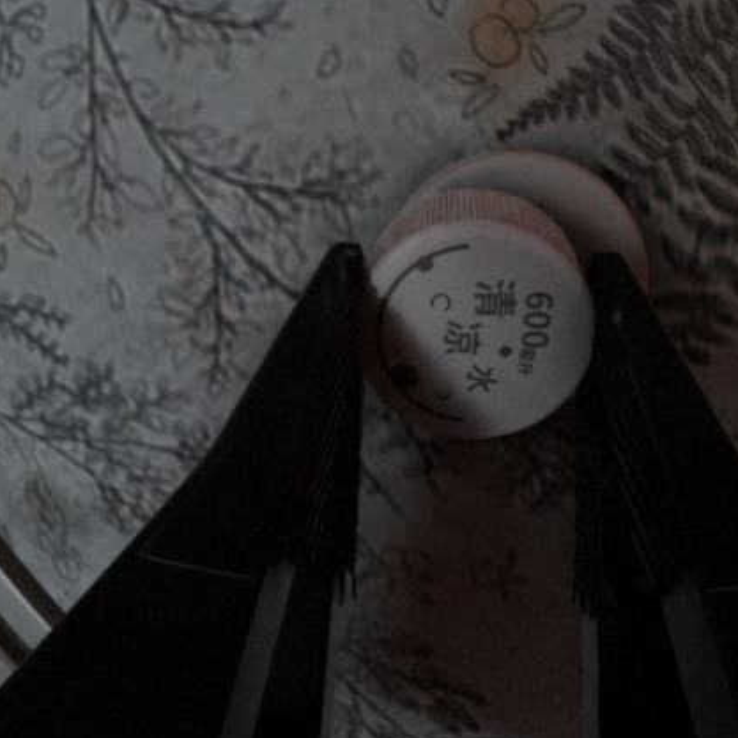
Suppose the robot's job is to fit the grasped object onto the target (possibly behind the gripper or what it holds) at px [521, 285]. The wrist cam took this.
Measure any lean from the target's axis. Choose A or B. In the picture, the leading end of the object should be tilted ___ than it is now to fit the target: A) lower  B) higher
A

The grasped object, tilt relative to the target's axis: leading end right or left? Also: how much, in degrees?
right, 4 degrees

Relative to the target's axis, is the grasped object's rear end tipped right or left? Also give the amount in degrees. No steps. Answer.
left, 4 degrees
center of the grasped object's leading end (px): (472, 293)
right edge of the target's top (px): (651, 279)
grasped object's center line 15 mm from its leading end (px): (475, 337)
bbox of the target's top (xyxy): [384, 151, 650, 413]
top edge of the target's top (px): (521, 149)
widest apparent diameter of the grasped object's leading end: 217 px
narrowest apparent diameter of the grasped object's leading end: 200 px
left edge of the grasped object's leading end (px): (363, 291)
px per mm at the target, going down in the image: 7.0

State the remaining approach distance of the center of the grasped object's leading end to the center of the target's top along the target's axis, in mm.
Hard to tell when looking along the axis: probably 1 to 12 mm. A side view would settle it.
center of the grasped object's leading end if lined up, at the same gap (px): (525, 289)
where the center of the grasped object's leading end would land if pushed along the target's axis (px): (470, 289)
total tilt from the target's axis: 11 degrees
